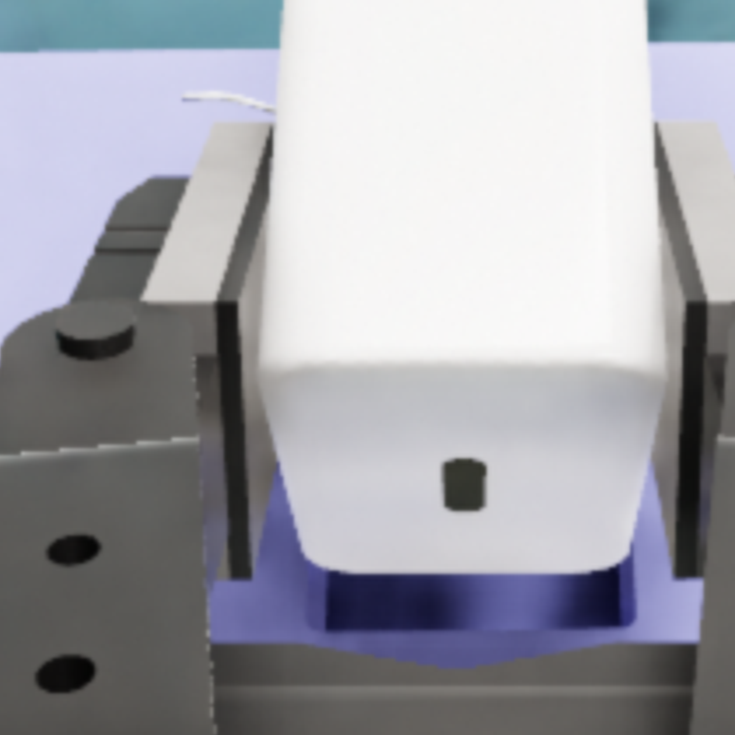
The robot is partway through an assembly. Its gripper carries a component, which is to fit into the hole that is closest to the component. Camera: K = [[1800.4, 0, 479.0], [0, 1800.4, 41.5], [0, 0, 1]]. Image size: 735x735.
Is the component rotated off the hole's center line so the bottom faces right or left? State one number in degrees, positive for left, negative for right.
1
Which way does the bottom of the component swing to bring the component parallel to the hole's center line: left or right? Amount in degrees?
1 deg right
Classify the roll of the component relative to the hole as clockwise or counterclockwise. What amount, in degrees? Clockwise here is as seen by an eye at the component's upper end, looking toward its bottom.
1 deg clockwise
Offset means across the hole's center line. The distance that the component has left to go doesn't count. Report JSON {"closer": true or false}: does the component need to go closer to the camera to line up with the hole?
{"closer": true}
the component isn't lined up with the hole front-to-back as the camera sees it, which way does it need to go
forward, toward the camera
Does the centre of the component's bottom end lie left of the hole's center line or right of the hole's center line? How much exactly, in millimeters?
0.0 mm
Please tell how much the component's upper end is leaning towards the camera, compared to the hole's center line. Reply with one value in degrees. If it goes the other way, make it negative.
-4
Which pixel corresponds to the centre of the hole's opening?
(468, 363)
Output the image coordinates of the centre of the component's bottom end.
(467, 323)
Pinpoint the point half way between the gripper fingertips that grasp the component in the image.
(465, 253)
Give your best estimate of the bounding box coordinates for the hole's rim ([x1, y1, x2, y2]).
[304, 129, 637, 633]
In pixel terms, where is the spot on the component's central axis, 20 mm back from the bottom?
(465, 231)
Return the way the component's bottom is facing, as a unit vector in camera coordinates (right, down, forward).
[0.00, 0.55, 0.84]
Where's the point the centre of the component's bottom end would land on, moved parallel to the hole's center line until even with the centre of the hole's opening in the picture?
(467, 338)
